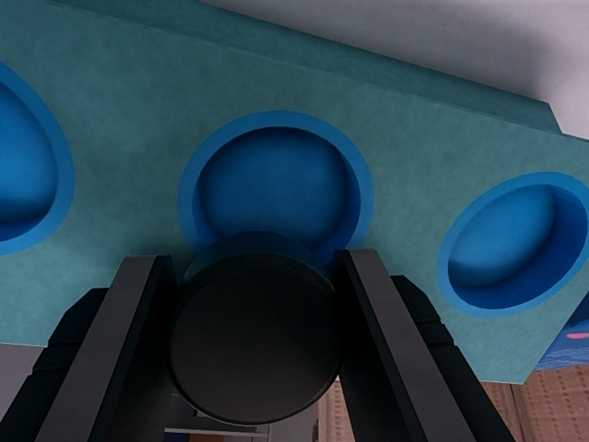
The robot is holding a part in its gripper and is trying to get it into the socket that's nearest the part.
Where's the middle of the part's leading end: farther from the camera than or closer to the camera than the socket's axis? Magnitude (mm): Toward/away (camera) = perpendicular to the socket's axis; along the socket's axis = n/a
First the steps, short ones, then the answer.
Leading end at [256, 303], socket at [278, 212]
Gap along the axis ≈ 6.6 mm
Pushed straight in, it lands at [255, 284]
Its miss has a component of 70.0 px farther from the camera
Scale that way ≈ 4.11 px/mm
Offset = 70.0 / 4.11 = 17.0 mm
Answer: farther, 17.0 mm

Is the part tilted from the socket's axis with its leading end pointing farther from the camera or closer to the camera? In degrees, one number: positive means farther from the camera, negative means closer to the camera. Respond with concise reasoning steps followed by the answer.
Leading end at [256, 303]
10 mm back along its center line: [256, 328]
If it were straight, that would be at [257, 340]
The difference has a component of 10.8 px closer to the camera
At about 4.3 px/mm, that's 10.8 / 4.3 = 2.5 mm
Its back end leans asin(2.5 / 10) = 14° that way, so its leading end points farther from the camera
Answer: +14

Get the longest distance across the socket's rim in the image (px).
169 px

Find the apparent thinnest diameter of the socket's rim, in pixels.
154 px

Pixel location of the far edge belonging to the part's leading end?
[262, 371]

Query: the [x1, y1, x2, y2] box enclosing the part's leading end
[178, 230, 330, 371]

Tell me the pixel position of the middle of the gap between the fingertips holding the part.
[256, 312]

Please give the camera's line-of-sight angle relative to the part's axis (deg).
25°

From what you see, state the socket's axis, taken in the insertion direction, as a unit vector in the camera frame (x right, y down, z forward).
[-0.11, -0.43, 0.89]

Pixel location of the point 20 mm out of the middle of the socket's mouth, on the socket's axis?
[288, 267]

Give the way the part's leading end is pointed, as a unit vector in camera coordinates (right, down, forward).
[-0.11, -0.19, 0.97]

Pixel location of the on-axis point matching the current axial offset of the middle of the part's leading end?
[281, 226]
